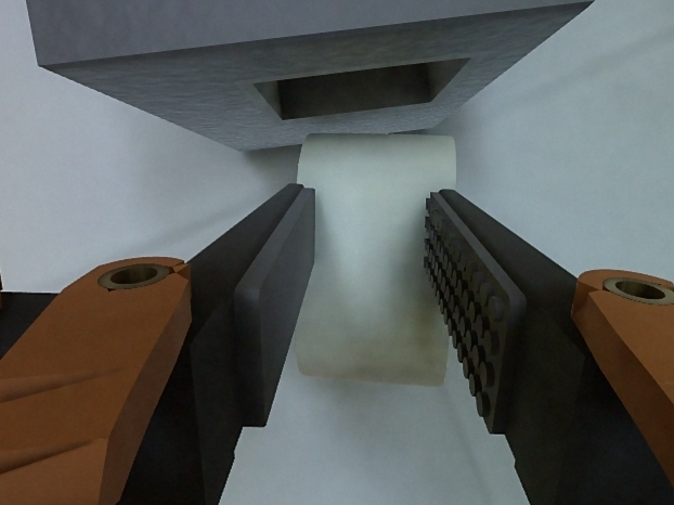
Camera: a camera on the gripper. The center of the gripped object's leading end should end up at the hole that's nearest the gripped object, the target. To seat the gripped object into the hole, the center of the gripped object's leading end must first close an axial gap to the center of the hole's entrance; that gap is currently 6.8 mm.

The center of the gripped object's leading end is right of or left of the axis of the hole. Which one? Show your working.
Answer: Leading end at [380, 134], hole at [359, 94]
Gap along the axis ≈ 6.8 mm
Pushed straight in, it lands at [377, 111]
Its miss has a component of 16.3 px right
Scale that way ≈ 3.68 px/mm
Offset = 16.3 / 3.68 = 4.4 mm
So: right

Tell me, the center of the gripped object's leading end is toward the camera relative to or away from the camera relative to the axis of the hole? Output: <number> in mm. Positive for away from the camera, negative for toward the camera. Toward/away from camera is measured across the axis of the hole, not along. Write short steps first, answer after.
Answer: Leading end at [380, 134], hole at [359, 94]
Gap along the axis ≈ 6.8 mm
Pushed straight in, it lands at [377, 111]
Its miss has a component of 19.3 px away from the camera
Scale that way ≈ 0.77 px/mm
Offset = 19.3 / 0.77 = 25.1 mm
So: 25.1

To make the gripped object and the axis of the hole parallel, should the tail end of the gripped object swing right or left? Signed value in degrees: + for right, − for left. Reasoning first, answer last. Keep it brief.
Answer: Leading end at [380, 134]
50 mm back along its center line: [375, 296]
If it were straight, that would be at [400, 295]
The difference has a component of 24.2 px left
At about 3.2 px/mm, that's 24.2 / 3.2 = 7.6 mm
Its tail end leans asin(7.6 / 50) = 9° that way, so its leading end points right
So: 9

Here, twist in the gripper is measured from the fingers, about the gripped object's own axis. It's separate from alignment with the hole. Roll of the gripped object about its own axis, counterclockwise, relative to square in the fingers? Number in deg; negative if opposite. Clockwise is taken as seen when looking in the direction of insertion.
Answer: 6

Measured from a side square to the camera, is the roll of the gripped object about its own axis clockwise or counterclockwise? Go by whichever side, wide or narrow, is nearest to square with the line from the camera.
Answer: counterclockwise

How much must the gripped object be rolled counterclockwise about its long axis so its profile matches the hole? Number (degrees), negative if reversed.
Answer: -8

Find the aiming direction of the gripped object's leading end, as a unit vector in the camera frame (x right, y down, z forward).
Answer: [0.03, -1.00, -0.09]
